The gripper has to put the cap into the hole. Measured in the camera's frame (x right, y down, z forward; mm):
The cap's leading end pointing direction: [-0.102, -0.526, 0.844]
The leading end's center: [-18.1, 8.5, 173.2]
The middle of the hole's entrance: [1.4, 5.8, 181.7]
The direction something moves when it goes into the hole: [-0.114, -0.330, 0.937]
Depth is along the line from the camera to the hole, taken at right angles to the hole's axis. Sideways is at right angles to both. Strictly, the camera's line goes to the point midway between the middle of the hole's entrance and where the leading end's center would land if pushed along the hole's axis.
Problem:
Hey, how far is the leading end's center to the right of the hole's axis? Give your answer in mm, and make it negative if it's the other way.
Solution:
-20
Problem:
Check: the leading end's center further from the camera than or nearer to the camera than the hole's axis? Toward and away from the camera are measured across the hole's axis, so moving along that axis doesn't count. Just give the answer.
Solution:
Nearer
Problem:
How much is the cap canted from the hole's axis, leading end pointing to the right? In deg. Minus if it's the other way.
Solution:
3
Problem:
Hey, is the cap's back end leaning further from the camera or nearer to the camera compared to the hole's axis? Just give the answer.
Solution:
Further
